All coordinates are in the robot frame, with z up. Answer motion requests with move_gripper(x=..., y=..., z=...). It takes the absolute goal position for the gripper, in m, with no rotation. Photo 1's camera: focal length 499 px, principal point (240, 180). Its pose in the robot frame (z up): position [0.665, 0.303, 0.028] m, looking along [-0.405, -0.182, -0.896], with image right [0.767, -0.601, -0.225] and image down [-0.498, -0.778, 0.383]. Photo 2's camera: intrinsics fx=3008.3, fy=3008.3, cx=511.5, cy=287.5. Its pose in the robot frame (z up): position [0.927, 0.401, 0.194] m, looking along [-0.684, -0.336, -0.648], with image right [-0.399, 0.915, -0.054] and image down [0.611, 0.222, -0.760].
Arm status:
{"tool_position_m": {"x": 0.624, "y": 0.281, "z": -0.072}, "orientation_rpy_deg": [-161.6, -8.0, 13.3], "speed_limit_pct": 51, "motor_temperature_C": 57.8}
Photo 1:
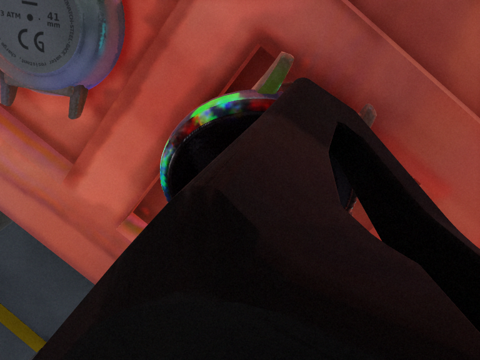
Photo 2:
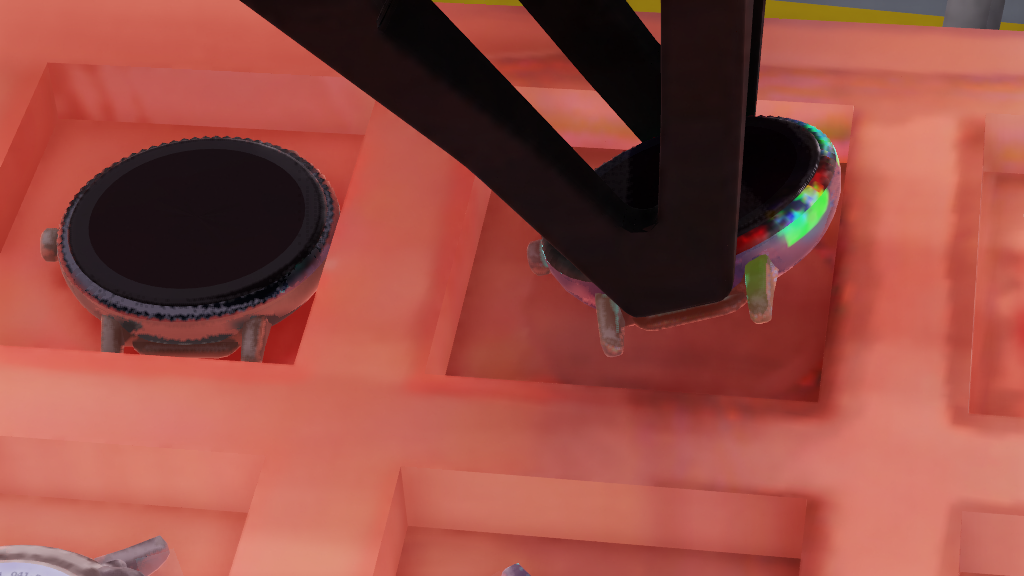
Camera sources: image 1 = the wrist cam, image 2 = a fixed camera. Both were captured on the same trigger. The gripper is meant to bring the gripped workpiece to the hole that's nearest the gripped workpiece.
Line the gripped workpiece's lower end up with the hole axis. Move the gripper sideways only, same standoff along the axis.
move_gripper(x=0.610, y=0.266, z=-0.072)

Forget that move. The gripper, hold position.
move_gripper(x=0.624, y=0.281, z=-0.072)

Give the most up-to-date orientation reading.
[-161.6, -8.0, 13.3]
